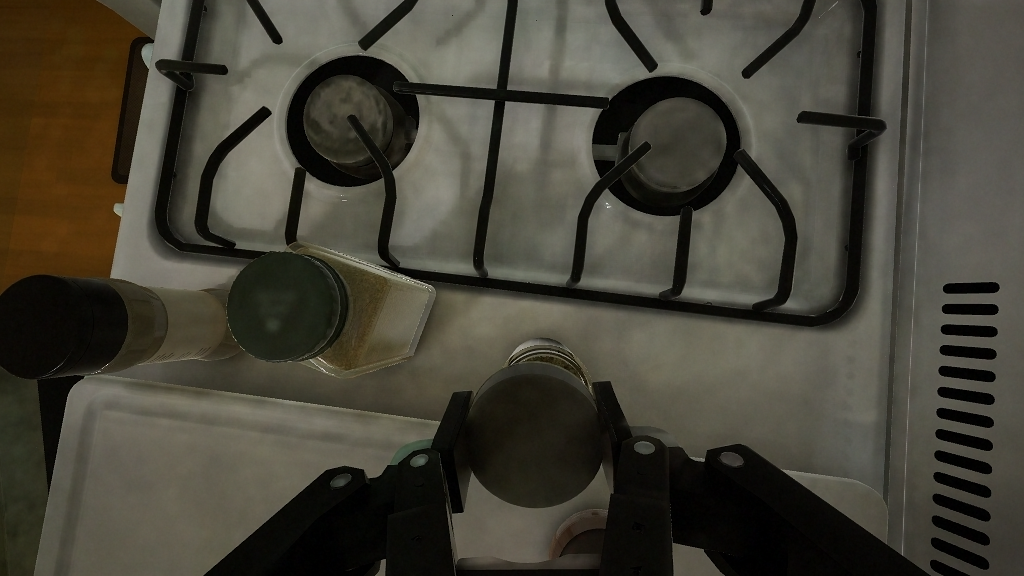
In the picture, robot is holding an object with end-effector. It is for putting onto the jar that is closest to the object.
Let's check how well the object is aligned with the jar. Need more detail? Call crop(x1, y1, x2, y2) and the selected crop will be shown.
crop(370, 280, 620, 530)
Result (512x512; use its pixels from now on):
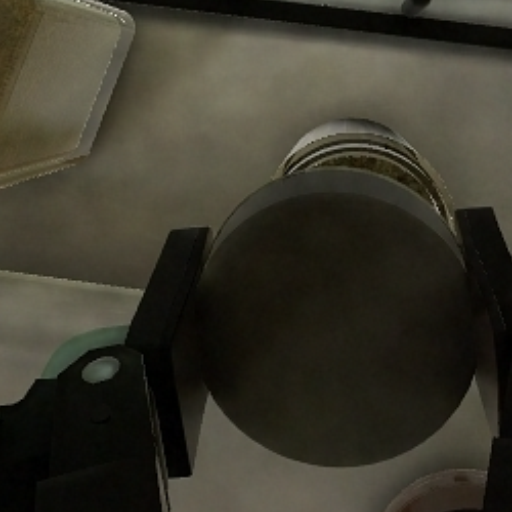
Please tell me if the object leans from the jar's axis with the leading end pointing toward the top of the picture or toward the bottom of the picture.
Up
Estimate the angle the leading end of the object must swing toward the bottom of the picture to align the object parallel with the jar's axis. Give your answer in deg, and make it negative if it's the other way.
11
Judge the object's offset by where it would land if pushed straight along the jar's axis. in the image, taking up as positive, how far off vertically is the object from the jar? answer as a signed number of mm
-3.3 mm
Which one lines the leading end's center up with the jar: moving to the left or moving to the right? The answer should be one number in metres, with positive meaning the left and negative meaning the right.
-0.0041
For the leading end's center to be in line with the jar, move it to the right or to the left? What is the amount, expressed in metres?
Right, 0.0041 m
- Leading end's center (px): x=335, y=295
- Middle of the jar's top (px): x=357, y=246
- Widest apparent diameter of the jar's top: 203 px
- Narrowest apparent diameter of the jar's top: 195 px
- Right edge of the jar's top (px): x=457, y=247
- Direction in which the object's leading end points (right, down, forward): [0.07, -0.11, 0.99]
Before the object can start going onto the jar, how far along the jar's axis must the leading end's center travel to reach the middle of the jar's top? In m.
Unclear from nearly end-on: about 0.0200 to 0.0380 m. A side view would settle it.
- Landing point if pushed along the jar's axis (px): x=336, y=262
